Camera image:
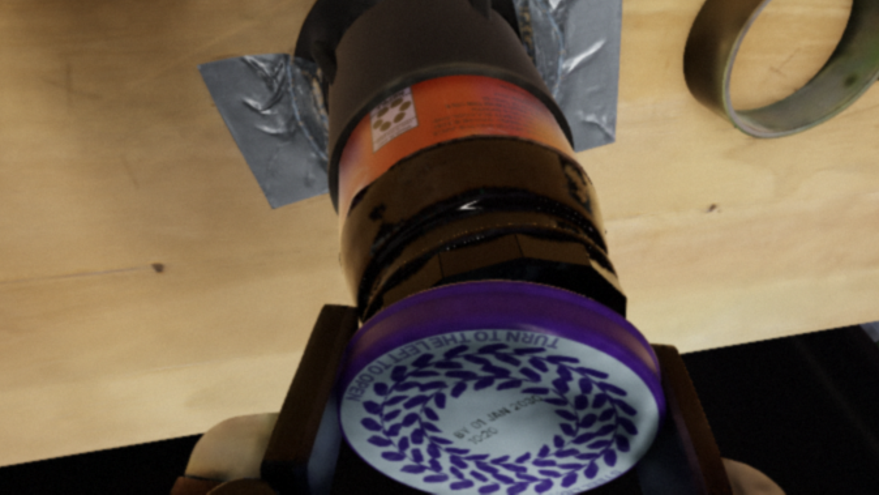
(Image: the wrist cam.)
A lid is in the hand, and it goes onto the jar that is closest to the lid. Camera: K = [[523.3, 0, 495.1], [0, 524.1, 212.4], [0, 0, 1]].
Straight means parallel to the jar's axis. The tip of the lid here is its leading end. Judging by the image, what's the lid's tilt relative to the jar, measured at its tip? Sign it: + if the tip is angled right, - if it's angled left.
13.0°
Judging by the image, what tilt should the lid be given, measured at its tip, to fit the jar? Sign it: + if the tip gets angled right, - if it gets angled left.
-13.0°
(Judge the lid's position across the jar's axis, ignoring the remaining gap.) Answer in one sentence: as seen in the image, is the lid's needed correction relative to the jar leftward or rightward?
Its needed correction is rightward.
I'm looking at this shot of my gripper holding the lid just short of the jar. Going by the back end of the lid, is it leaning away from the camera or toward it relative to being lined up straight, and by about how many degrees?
Toward the camera, 4.7°
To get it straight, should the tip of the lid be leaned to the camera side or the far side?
Lean it 4.7° to the camera side.
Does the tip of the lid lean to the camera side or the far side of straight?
It leans to the far side, by 4.7°.
